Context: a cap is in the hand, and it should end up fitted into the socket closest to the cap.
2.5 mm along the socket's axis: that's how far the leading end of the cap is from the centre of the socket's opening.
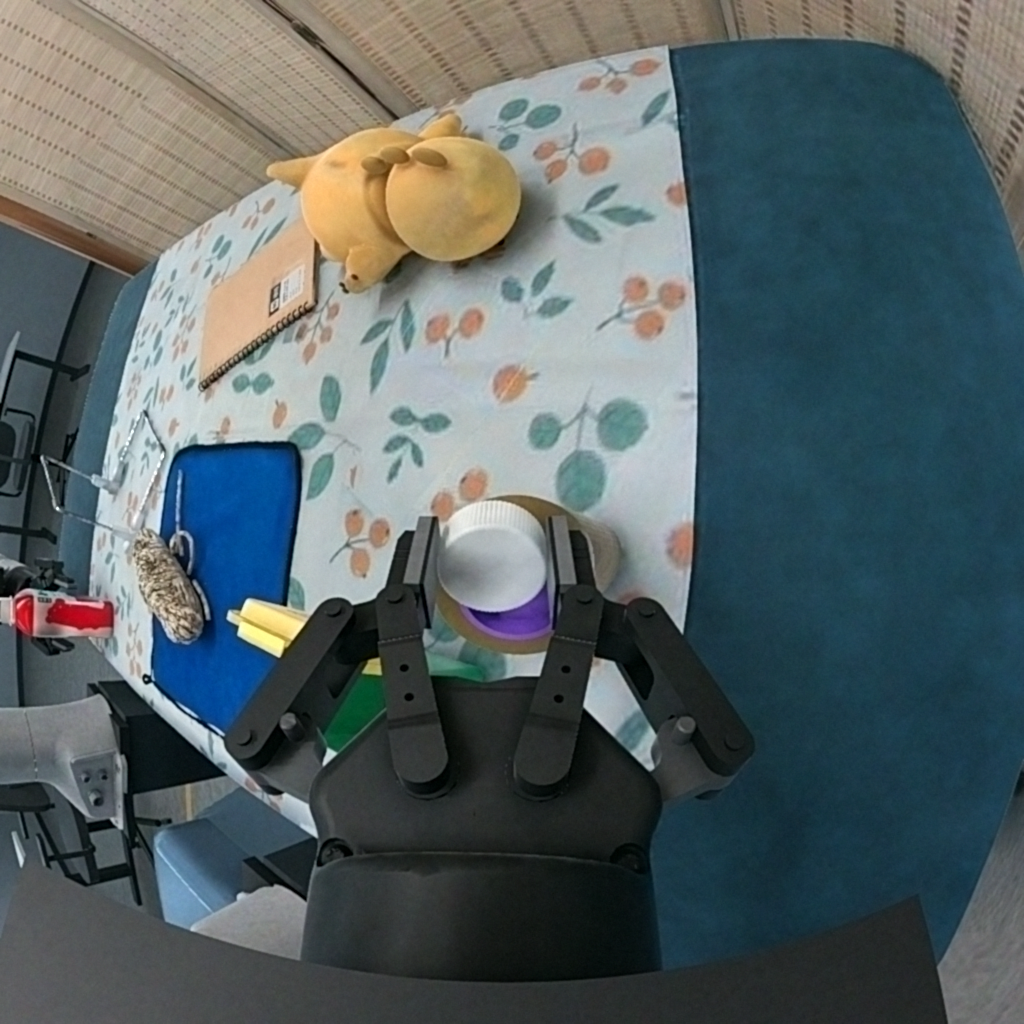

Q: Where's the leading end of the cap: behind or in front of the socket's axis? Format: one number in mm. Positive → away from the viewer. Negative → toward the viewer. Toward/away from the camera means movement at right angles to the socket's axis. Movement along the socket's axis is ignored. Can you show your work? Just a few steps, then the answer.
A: Leading end at (493, 545), socket at (512, 599)
Gap along the axis ≈ 2.5 mm
Pushed straight in, it lands at (494, 542)
Its miss has a component of 53.1 px toward the viewer
Scale that way ≈ 1.93 px/mm
Offset = 53.1 / 1.93 = 27.5 mm
Answer: -27.5
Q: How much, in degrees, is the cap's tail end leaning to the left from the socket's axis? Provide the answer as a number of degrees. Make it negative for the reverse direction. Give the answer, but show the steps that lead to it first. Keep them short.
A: Leading end at (493, 545)
10 mm back along its center line: (492, 561)
If it were straight, that would be at (489, 561)
The difference has a component of 2.8 px to the right
At about 2.7 px/mm, that's 2.8 / 2.7 = 1.0 mm
Its tail end leans asin(1.0 / 10) = 6° that way, so its leading end points to the left
Answer: -6
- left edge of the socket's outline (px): (464, 590)
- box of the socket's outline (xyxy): [464, 560, 562, 634]
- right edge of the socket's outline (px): (561, 608)
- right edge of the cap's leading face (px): (545, 552)
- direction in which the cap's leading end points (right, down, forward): [0.00, -0.53, 0.85]
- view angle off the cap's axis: 36 degrees
